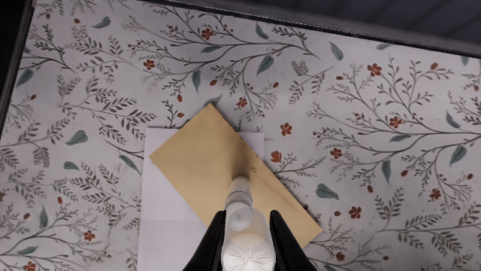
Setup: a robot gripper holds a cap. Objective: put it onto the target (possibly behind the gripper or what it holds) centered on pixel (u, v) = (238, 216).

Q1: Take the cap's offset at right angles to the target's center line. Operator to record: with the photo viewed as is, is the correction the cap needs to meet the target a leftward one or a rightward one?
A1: Leftward

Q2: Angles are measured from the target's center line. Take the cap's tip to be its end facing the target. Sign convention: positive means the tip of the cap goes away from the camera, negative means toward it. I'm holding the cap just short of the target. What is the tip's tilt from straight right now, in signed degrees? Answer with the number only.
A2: -5

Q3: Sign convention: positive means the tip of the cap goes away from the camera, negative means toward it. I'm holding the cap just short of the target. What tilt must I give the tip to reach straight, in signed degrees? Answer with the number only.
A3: 5
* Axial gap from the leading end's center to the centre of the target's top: 24 mm

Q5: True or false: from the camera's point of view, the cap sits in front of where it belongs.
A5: True
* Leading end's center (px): (247, 227)
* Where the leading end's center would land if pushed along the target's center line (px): (246, 211)
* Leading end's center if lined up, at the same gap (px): (236, 234)
